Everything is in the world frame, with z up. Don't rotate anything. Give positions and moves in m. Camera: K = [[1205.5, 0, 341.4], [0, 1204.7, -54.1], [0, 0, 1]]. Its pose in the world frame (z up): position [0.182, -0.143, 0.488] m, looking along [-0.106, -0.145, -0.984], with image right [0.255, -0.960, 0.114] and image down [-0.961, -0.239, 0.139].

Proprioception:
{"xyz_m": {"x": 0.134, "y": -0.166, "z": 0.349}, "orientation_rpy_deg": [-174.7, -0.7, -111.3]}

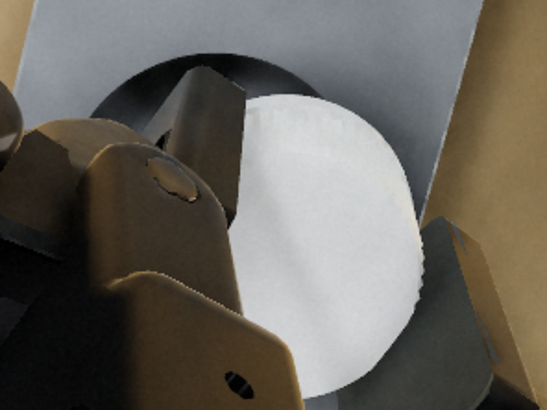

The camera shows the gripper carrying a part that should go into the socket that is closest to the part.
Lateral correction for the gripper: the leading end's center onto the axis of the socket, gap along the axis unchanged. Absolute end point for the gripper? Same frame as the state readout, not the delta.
{"x": 0.134, "y": -0.157, "z": 0.349}
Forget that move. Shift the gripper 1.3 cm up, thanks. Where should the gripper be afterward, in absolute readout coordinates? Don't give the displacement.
{"x": 0.134, "y": -0.166, "z": 0.362}
